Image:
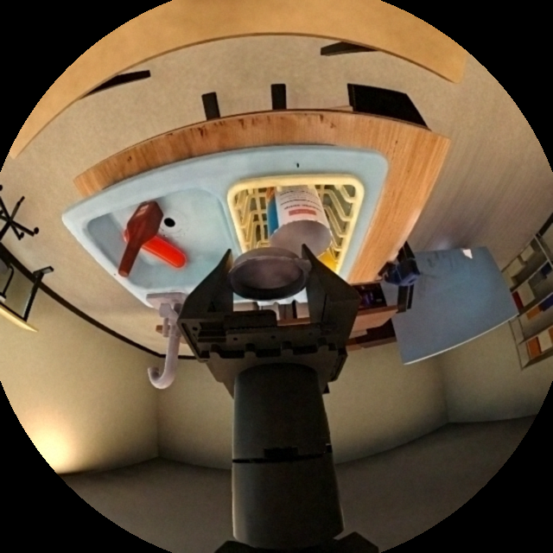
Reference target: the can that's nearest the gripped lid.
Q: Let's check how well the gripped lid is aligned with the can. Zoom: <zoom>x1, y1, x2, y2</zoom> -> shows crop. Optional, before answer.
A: <zoom>170, 170, 370, 370</zoom>
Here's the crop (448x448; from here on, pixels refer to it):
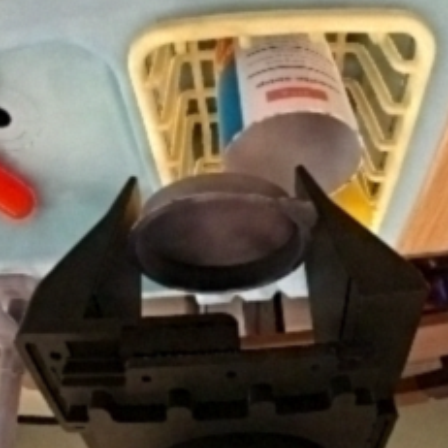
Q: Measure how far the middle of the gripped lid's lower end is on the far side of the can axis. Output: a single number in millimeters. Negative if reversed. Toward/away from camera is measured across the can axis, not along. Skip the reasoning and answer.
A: -8.6
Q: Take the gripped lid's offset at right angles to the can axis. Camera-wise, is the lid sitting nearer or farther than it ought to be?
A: nearer
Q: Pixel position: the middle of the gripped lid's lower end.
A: (218, 225)
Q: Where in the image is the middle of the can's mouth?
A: (293, 163)
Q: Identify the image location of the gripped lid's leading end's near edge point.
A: (205, 173)
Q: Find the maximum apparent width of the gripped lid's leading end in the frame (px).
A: 159 px
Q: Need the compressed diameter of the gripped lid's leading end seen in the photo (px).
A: 93 px
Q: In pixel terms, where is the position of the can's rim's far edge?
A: (294, 205)
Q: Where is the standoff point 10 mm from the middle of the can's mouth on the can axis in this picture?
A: (297, 181)
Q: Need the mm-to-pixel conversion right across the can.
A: 2.3
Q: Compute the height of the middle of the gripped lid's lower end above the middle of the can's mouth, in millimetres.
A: 33.3 mm
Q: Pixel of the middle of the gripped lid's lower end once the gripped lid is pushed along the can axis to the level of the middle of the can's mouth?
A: (215, 159)
